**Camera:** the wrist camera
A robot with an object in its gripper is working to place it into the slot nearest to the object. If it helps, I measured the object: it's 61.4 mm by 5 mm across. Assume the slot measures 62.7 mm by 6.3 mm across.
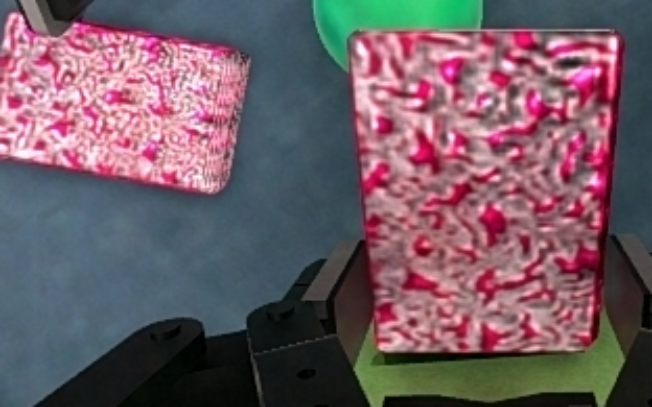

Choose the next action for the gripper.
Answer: Swing the object's rear end 4.4° toward the camera, pivoting on its leading end. Turn it 3.3° counterclockwise, as seen from its rear end. Move the object 1.8 mm left and 2.3 mm away from the camera. Then slide it straight in.
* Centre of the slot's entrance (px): [482, 350]
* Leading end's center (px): [489, 349]
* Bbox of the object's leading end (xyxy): [383, 343, 592, 356]
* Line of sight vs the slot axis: 44.1°
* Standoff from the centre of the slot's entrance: 2.5 mm
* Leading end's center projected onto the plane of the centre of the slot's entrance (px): [489, 356]
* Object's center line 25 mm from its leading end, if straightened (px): [487, 279]
